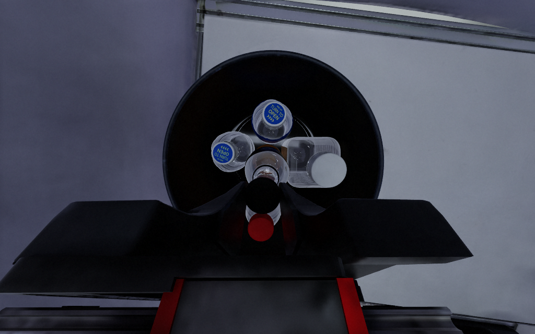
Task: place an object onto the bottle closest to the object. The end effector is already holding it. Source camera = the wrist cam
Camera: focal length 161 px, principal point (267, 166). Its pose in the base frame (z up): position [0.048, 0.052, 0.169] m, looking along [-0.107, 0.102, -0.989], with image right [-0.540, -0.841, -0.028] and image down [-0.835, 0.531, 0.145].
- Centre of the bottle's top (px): (265, 180)
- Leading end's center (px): (262, 194)
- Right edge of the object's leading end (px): (280, 194)
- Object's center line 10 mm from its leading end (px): (262, 195)
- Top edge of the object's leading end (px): (262, 176)
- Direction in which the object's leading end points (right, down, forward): [0.00, 0.06, 1.00]
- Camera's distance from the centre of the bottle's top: 17.3 cm
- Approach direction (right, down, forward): [0.03, -0.15, 0.99]
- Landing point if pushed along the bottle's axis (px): (264, 184)
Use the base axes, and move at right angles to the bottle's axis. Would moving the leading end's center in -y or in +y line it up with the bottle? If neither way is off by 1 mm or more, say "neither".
-y
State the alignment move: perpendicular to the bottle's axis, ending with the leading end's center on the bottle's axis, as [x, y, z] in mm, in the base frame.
[3.3, -3.0, 0.0]
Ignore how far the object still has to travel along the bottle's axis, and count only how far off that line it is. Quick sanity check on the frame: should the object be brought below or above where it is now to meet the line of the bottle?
Above
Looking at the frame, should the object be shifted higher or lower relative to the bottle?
Higher
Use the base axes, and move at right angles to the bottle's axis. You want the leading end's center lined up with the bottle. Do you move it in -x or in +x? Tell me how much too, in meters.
+x, 0.0033 m
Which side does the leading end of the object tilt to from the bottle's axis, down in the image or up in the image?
Down
